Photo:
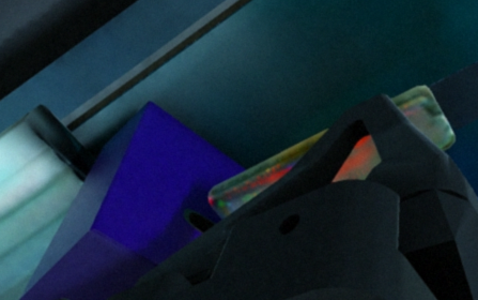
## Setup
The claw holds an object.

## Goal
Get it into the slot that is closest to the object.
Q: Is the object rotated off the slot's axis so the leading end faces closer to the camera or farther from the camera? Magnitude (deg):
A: farther, 3°

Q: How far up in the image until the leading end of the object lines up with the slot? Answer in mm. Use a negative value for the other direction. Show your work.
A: Leading end at (227, 218), slot at (220, 236)
Gap along the axis ≈ 5.1 mm
Pushed straight in, it lands at (216, 229)
Its miss has a component of 8.1 px up in the image
Scale that way ≈ 3.12 px/mm
Offset = 8.1 / 3.12 = 2.6 mm
So: -2.6
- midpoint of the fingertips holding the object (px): (387, 133)
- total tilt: 17°
